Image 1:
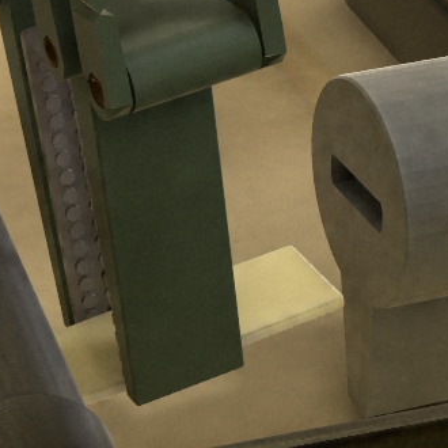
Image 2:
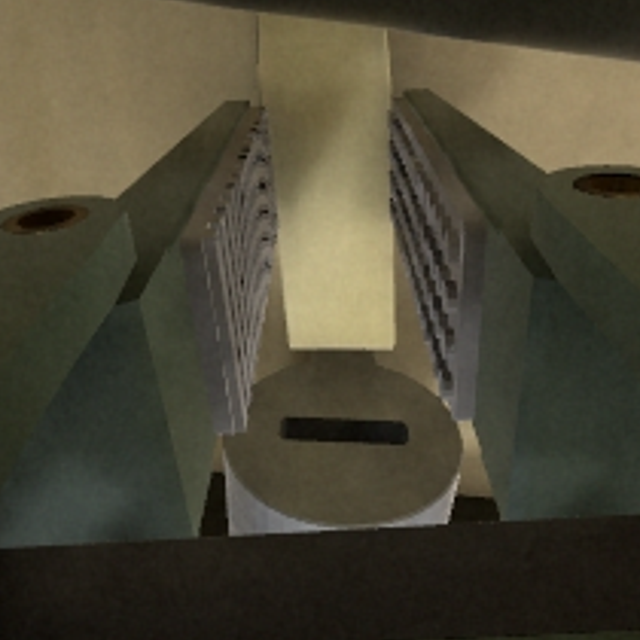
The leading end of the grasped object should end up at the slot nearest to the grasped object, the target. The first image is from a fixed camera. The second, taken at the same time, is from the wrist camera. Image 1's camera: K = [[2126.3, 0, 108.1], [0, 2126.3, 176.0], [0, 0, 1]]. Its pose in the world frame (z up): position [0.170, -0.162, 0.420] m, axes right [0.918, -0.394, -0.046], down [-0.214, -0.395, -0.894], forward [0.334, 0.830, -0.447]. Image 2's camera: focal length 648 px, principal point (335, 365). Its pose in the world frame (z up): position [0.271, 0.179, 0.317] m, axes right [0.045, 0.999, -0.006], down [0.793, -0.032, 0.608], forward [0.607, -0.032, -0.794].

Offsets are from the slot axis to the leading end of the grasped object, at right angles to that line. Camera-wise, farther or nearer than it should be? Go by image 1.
Farther
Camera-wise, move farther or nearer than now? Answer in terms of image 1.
Nearer
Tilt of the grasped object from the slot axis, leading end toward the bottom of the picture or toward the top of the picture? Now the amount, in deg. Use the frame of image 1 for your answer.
Up, 8.6°
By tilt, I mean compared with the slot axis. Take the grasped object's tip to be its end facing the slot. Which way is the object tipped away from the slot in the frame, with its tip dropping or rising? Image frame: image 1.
rising
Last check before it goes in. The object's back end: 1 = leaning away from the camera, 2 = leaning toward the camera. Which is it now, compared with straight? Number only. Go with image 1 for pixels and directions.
2
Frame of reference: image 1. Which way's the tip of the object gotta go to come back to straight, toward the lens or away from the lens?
Toward
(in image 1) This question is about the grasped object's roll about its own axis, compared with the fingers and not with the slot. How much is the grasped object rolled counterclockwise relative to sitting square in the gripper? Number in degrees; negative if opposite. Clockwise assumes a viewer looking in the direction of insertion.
-5.2
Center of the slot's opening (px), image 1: (355, 192)
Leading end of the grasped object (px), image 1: (318, 274)
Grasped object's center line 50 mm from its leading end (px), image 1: (99, 357)
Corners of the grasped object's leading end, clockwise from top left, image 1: (291, 241), (345, 294), (346, 308), (292, 256)
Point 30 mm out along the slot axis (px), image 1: (217, 219)
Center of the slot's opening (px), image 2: (344, 430)
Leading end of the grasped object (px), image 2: (342, 347)
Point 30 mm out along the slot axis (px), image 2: (354, 303)
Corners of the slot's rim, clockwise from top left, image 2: (280, 415), (407, 421), (409, 445), (277, 439)
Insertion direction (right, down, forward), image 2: [-0.05, 0.79, 0.61]
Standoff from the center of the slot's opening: 8.5 mm
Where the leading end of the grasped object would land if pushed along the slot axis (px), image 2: (339, 378)
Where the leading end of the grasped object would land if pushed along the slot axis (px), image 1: (357, 267)
